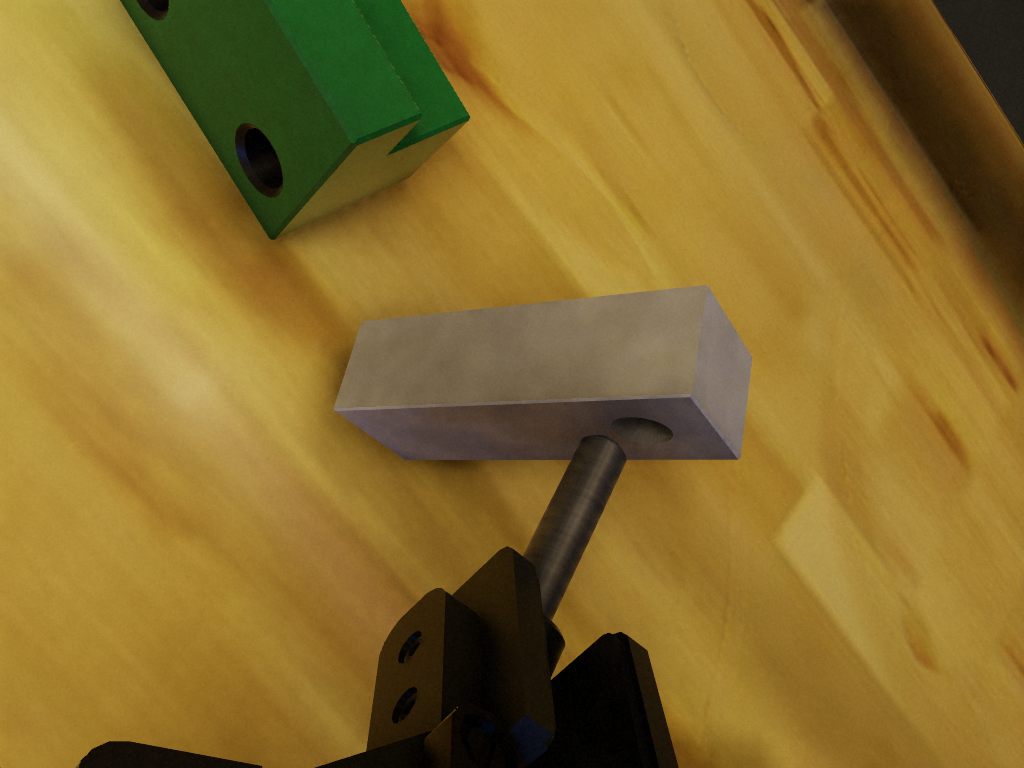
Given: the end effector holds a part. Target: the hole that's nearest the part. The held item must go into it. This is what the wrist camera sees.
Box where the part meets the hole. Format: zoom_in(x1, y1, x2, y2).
zoom_in(510, 390, 780, 660)
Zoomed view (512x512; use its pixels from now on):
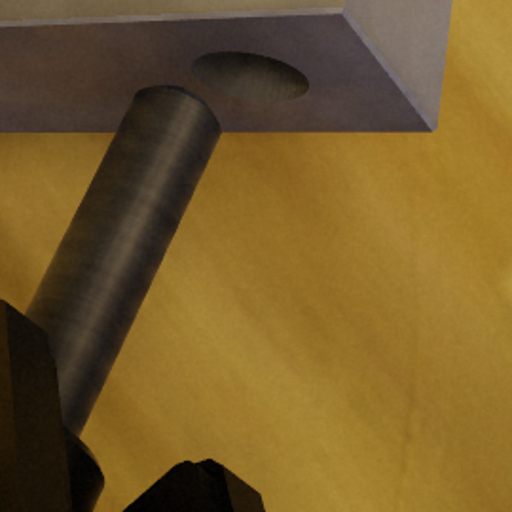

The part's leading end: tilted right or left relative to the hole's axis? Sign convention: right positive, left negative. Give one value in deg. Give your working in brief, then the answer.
Leading end at (182, 105)
30 mm back along its center line: (65, 344)
If it were straight, that would be at (131, 381)
The difference has a component of 69.3 px left
At about 10.19 px/mm, that's 69.3 / 10.19 = 6.8 mm
Its rear end leans asin(6.8 / 30) = 13° that way, so its leading end points right
So: 13

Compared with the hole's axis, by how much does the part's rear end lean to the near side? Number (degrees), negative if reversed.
9
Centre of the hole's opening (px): (249, 77)
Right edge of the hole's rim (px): (308, 88)
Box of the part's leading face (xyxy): [139, 75, 226, 134]
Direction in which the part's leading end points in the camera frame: [0.43, -0.74, 0.51]
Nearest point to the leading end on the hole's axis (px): (242, 119)
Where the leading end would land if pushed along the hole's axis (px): (190, 63)
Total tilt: 16 deg
